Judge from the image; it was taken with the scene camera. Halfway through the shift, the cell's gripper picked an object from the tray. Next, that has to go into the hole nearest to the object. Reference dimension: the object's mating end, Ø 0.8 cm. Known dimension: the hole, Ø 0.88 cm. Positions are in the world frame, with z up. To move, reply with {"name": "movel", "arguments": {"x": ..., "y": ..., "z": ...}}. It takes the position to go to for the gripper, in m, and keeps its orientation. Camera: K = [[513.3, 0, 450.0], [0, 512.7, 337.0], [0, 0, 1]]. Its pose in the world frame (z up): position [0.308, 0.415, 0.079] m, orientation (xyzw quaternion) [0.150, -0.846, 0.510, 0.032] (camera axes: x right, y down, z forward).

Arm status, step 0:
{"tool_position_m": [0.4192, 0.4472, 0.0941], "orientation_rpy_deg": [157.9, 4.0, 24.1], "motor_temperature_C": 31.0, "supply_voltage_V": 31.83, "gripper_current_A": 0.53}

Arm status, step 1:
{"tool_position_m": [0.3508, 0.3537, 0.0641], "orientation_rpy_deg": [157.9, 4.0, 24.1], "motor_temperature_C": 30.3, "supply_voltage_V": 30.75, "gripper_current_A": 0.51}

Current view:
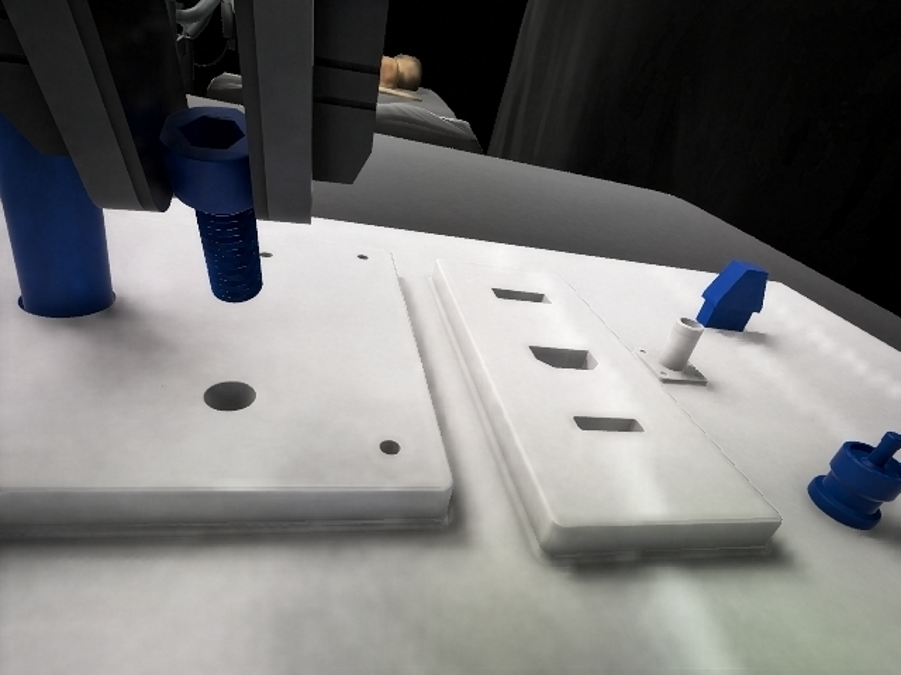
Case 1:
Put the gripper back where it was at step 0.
{"name": "movel", "arguments": {"x": 0.4192, "y": 0.4472, "z": 0.0941}}
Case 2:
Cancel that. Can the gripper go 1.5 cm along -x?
{"name": "movel", "arguments": {"x": 0.3358, "y": 0.3537, "z": 0.0641}}
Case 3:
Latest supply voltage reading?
30.75 V
